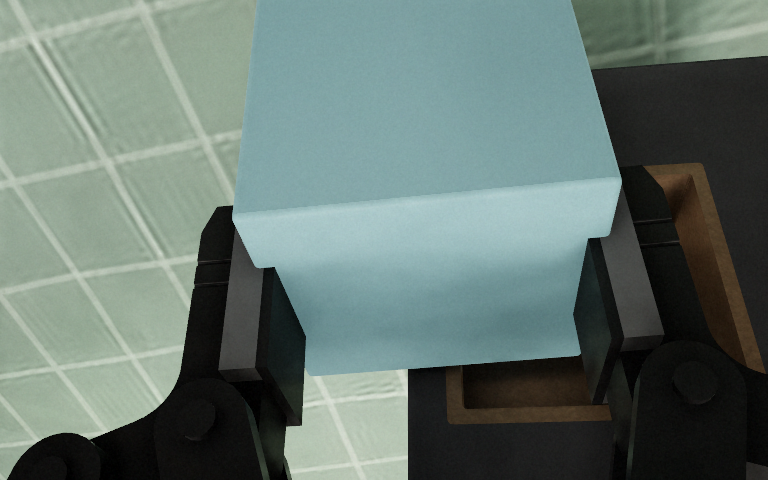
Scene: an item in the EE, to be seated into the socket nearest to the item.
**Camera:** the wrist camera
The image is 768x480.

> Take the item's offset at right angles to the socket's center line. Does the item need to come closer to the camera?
Yes.
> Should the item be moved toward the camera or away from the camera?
toward the camera
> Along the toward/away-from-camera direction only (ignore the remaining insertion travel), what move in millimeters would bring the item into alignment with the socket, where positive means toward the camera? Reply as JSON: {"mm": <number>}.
{"mm": 1.6}
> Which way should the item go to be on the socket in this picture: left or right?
right
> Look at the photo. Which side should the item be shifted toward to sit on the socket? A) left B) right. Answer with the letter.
B
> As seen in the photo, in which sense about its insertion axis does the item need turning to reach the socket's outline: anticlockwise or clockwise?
clockwise
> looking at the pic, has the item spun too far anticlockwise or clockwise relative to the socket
anticlockwise
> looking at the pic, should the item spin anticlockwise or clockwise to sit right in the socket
clockwise
